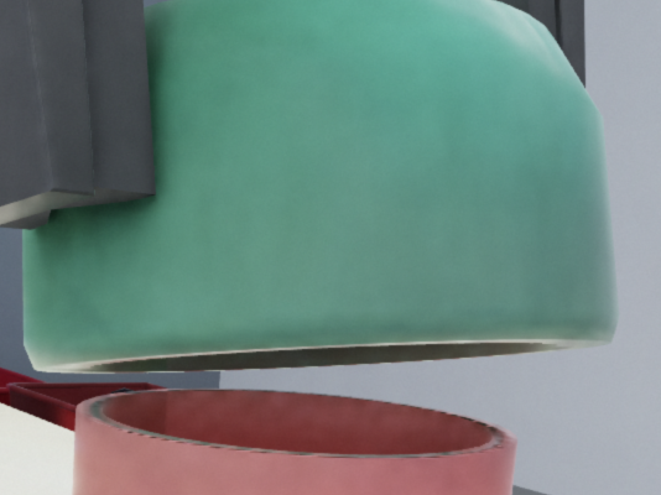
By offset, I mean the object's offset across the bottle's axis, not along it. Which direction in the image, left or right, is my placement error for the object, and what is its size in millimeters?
Right, 2.6 mm
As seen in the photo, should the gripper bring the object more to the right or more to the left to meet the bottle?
It should bring it more to the left.
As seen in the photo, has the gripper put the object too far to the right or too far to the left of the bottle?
It has put it too far to the right.
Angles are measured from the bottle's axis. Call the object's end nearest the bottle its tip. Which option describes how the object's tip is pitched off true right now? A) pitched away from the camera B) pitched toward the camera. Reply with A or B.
B
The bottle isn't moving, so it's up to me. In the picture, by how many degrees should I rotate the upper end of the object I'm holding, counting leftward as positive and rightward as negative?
-7°
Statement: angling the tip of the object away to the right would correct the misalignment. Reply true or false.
false
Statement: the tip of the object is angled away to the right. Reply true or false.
true
